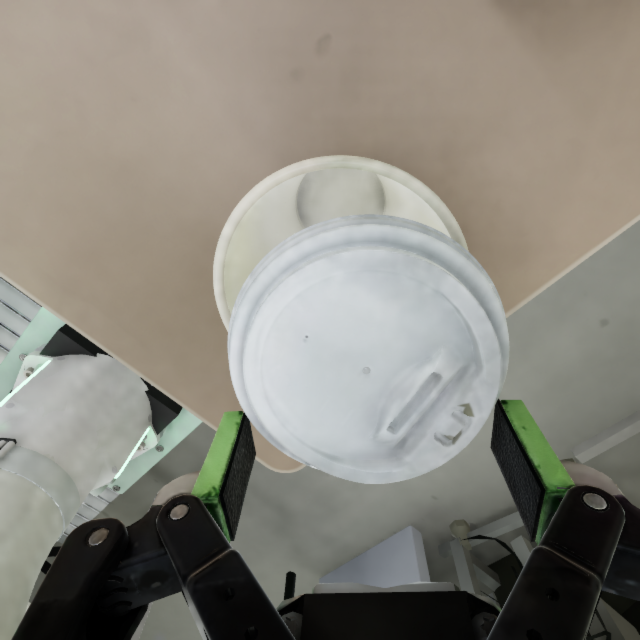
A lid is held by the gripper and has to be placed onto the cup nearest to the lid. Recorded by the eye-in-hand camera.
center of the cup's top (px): (340,294)
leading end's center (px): (364,355)
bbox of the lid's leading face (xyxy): [227, 215, 507, 466]
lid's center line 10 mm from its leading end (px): (366,370)
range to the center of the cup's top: 14.4 cm
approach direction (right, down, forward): [0.04, -0.44, 0.89]
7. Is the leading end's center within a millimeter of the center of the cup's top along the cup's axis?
no
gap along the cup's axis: 13 mm
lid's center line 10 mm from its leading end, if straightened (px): (366,372)
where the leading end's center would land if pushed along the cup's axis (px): (362,337)
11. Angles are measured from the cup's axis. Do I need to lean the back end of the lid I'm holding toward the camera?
No.
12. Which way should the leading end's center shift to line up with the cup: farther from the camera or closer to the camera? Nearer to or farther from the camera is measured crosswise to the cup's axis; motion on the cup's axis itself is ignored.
closer
